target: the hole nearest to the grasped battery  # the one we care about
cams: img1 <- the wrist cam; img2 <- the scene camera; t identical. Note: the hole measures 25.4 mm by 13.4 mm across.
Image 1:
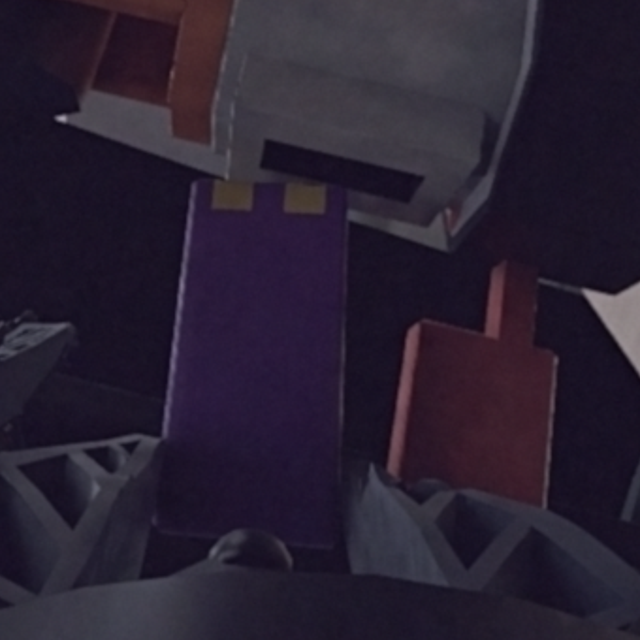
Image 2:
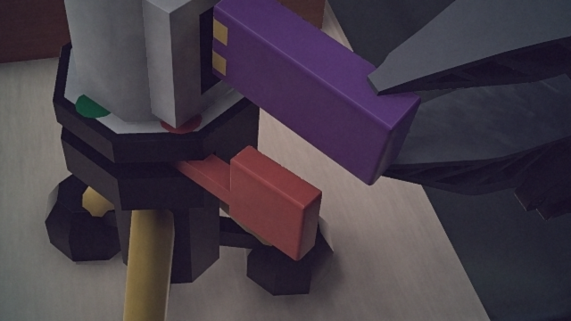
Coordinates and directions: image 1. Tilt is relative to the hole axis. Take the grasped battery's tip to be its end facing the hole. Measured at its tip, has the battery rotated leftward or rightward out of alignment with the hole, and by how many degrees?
Leftward, 8.6°
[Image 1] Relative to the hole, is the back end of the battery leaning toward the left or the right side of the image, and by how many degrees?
Toward the right side, 8.6 degrees
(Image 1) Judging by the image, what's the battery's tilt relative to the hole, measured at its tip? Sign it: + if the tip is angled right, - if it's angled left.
-8.6°
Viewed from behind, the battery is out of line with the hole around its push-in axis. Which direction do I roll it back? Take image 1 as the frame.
Clockwise
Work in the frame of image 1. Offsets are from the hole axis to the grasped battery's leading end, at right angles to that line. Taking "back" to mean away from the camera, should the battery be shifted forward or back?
forward
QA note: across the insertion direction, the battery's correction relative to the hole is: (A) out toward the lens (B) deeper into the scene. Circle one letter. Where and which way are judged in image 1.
A
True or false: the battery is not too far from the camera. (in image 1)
False
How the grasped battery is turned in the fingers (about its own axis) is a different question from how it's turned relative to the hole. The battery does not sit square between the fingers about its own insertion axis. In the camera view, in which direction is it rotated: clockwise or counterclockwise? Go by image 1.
Counterclockwise
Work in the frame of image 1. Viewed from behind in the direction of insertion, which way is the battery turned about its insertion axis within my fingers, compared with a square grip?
Anticlockwise
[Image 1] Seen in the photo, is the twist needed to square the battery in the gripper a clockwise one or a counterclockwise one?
It's a clockwise twist.
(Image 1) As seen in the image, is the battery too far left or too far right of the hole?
Too far left
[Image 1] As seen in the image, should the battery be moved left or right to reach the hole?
Right
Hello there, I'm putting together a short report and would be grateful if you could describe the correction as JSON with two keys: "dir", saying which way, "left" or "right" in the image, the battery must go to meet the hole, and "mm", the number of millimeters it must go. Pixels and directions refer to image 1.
{"dir": "right", "mm": 9.6}
